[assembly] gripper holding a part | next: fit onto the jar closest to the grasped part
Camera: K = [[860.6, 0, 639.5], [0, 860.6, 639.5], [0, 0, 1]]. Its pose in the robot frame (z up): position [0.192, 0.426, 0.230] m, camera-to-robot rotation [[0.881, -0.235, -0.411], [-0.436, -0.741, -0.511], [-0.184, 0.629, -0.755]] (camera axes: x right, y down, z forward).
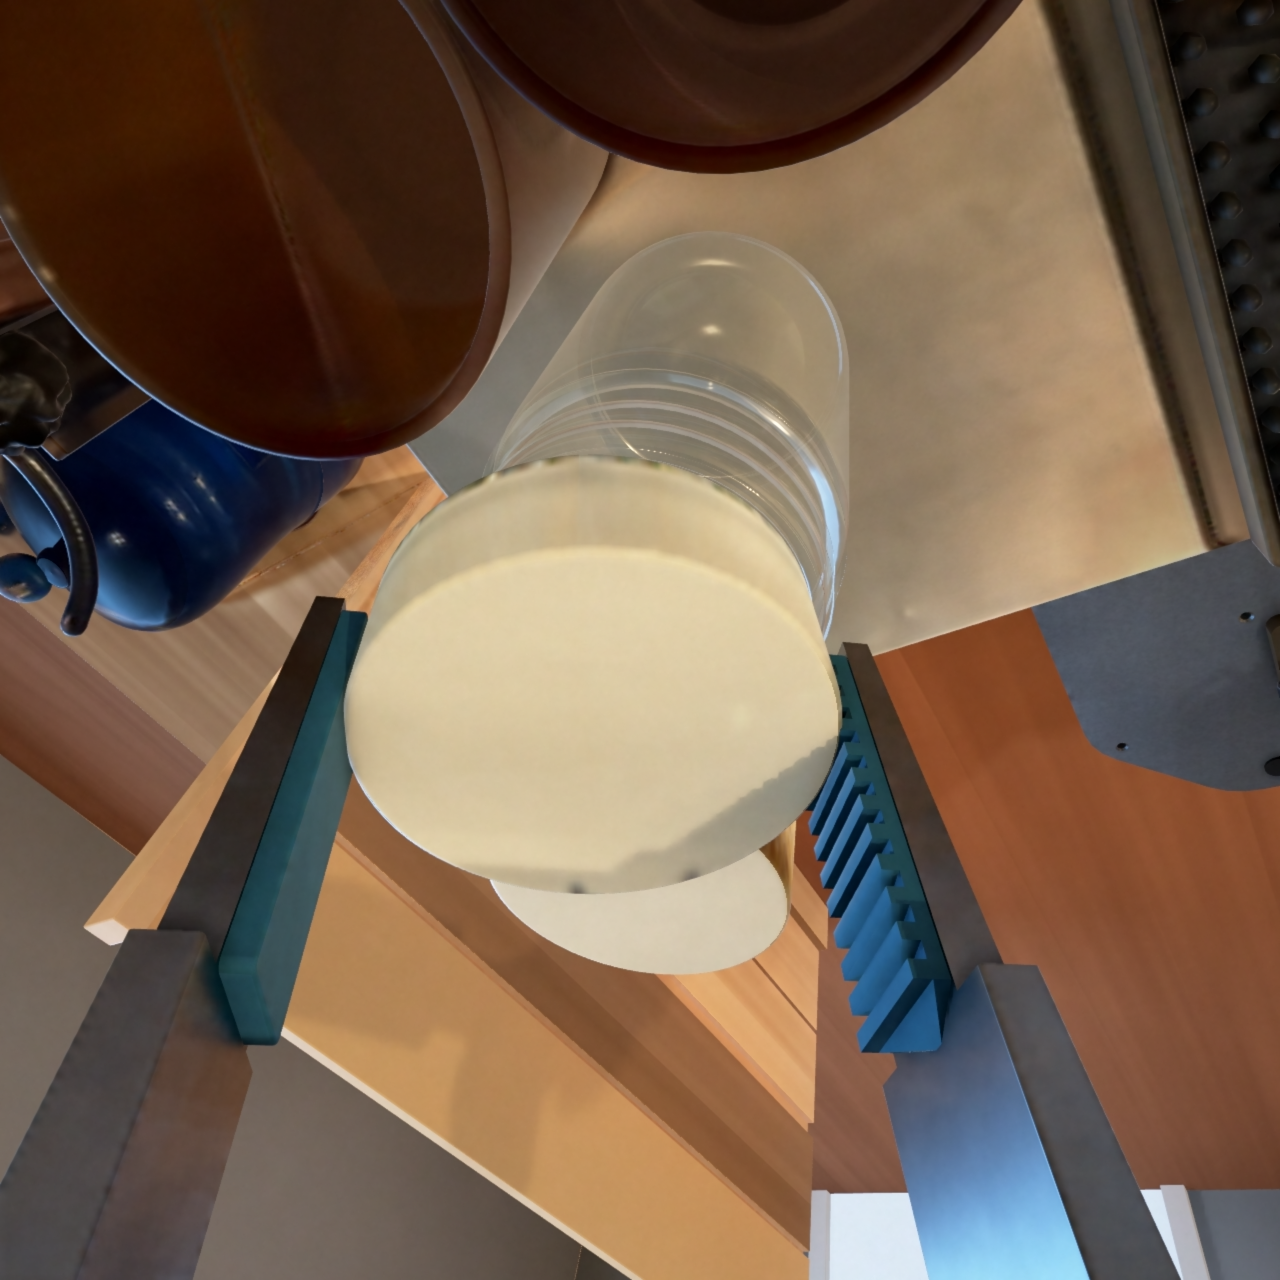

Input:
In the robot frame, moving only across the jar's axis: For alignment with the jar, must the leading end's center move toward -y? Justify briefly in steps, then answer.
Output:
Move to the right ≈ 4.1 mm, along [0.75, -0.66, 0.00]
Move away from the viewer ≈ -0.7 mm, along [-0.66, -0.75, 0.00]
y: 4.1 × -0.66 + -0.7 × -0.75 = -2.2 mm
Final answer: yes

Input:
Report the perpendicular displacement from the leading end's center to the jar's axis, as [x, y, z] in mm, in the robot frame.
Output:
[3.5, -2.2, 0.0]
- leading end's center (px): (595, 647)
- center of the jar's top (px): (636, 615)
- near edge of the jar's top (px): (691, 455)
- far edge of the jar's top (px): (595, 734)
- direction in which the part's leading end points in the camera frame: [-0.04, -0.64, 0.76]
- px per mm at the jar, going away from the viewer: 5.2
